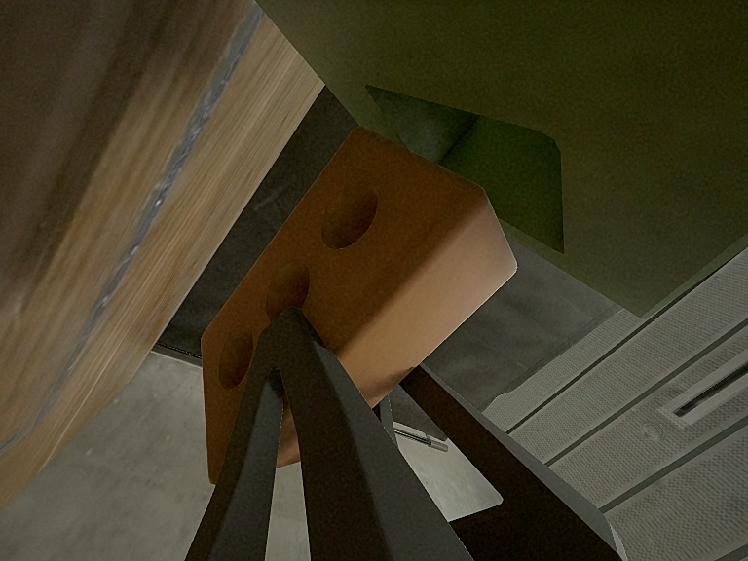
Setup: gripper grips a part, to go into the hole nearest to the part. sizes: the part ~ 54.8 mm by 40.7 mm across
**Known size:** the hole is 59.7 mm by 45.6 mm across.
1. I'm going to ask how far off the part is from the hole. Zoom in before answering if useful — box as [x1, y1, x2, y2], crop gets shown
[290, 0, 730, 440]
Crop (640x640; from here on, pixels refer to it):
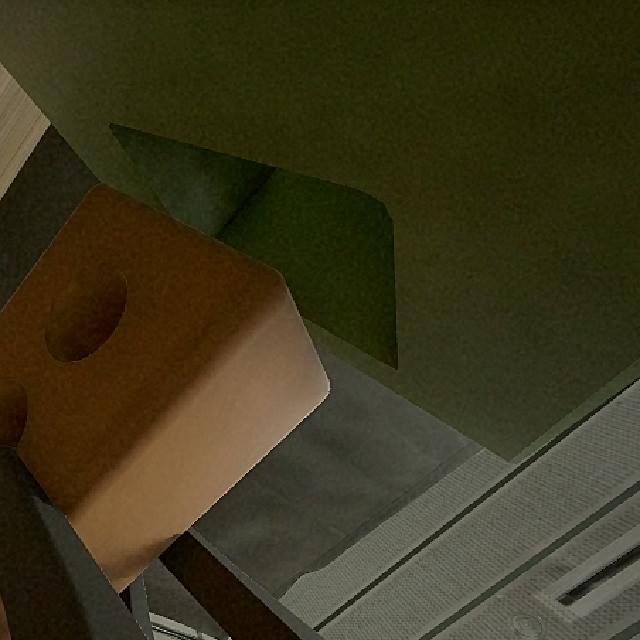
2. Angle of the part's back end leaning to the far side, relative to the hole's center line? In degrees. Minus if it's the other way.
0
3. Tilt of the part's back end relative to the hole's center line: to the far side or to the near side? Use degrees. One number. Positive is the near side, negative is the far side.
0
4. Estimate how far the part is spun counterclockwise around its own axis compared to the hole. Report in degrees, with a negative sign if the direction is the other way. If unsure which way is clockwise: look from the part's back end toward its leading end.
+1
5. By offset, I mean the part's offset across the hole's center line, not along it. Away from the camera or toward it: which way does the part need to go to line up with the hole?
toward
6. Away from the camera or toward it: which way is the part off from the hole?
away
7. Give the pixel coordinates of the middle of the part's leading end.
(215,277)
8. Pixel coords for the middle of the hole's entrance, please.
(248,244)
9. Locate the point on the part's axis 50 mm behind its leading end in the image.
(67,446)
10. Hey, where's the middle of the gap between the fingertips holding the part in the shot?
(62,479)
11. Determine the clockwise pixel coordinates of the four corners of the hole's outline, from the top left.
(103,120), (392,198), (398,371), (201,258)
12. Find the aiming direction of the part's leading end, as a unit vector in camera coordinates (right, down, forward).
[0.65, -0.73, -0.22]
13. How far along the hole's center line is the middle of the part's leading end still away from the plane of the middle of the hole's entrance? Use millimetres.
8 mm
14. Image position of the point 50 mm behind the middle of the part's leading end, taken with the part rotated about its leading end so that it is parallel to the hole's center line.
(69,447)
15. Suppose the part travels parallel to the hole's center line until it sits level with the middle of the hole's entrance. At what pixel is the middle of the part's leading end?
(241,246)
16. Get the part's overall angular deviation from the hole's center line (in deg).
1°
